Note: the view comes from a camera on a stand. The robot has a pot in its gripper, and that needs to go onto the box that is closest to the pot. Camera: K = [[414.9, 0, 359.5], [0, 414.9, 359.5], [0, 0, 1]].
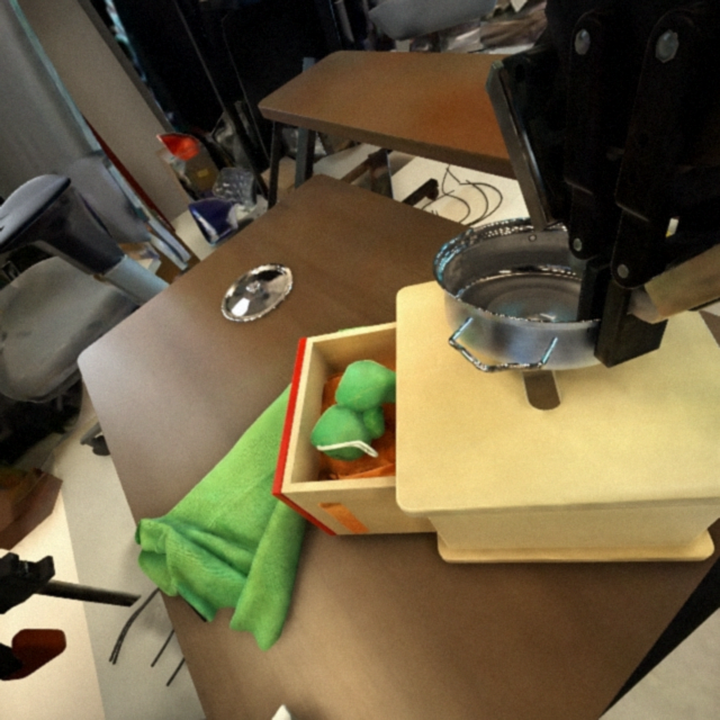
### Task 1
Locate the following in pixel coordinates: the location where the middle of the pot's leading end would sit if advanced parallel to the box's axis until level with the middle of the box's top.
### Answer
[537, 340]

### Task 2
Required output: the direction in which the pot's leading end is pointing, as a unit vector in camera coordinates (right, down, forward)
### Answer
[0.15, 0.77, 0.62]

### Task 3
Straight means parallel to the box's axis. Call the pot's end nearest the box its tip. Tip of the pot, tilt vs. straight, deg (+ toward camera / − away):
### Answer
15.3°

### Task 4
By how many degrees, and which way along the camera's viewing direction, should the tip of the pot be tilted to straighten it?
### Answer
15.3° away from the camera

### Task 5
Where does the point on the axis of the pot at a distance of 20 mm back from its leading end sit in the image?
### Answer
[542, 279]

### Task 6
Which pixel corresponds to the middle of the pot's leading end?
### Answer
[537, 315]

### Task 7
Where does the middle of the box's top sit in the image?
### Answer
[538, 358]

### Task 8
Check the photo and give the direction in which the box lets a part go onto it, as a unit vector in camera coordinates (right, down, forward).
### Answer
[0.32, 0.58, 0.75]

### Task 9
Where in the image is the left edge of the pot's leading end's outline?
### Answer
[449, 311]

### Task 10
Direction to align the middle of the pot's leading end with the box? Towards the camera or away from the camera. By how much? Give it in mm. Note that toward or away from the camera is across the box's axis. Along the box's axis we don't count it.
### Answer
11.7 mm towards

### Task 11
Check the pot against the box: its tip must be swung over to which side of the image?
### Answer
Right

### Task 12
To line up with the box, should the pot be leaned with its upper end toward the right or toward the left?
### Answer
Its upper end should be leaned toward the left.
